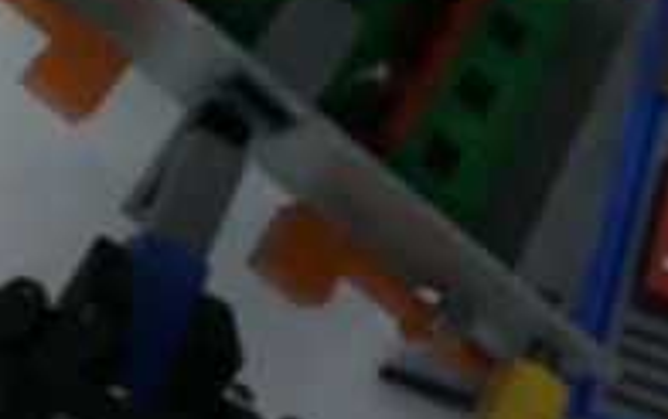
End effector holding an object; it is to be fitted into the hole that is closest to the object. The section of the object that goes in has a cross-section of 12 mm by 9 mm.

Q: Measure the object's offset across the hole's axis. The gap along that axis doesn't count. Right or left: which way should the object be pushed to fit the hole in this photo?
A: It should be pushed to the right.

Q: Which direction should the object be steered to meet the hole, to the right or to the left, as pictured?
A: It should be steered to the right.

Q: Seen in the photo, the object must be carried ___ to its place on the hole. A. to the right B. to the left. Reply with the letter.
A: A

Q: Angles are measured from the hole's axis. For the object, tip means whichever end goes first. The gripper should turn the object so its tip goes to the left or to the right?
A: So the tip goes to the right.
